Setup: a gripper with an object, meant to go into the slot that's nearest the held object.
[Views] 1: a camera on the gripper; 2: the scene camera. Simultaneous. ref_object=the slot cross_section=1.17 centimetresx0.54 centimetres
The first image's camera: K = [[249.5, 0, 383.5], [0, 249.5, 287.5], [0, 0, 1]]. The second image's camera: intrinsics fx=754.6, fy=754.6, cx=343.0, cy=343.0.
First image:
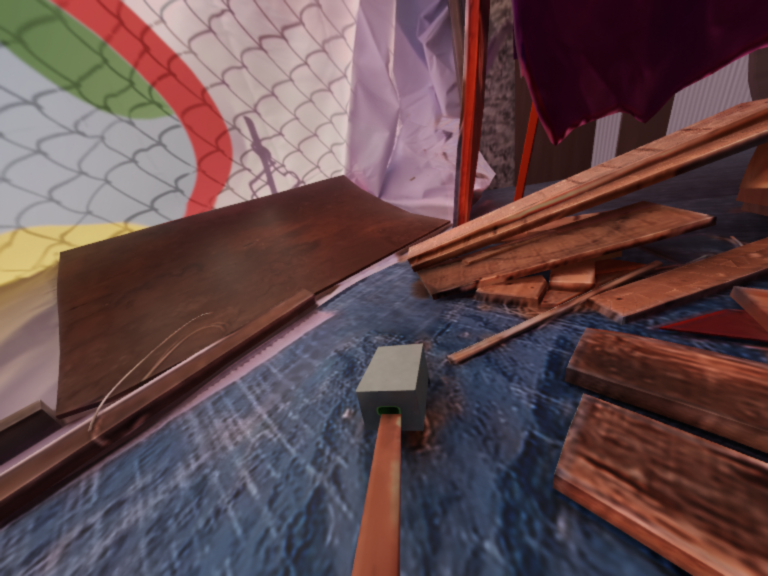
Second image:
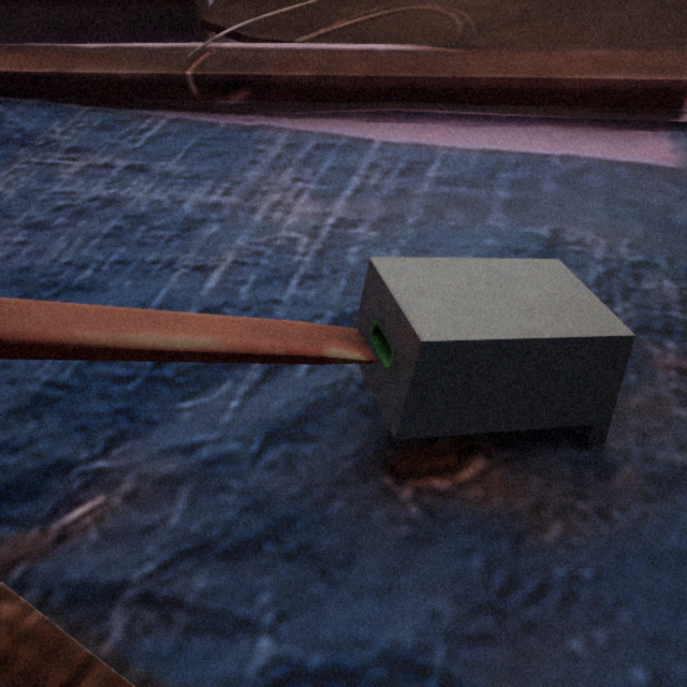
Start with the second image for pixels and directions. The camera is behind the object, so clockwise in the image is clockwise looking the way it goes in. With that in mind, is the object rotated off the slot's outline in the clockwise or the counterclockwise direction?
It's rotated off in the clockwise direction.
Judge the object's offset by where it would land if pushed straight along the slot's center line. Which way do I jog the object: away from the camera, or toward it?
away
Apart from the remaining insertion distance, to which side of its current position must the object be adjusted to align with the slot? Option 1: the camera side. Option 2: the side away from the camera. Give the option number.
2
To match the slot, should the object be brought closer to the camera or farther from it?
Farther
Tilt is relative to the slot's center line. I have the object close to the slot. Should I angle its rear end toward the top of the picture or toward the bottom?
Bottom
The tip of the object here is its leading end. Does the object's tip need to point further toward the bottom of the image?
No
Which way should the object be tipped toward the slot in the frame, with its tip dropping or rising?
rising
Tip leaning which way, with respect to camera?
Away from the camera.
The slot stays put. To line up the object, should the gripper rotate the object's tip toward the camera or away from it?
Rotate the tip 16° toward the camera.
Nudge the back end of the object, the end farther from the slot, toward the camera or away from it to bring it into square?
Away from it
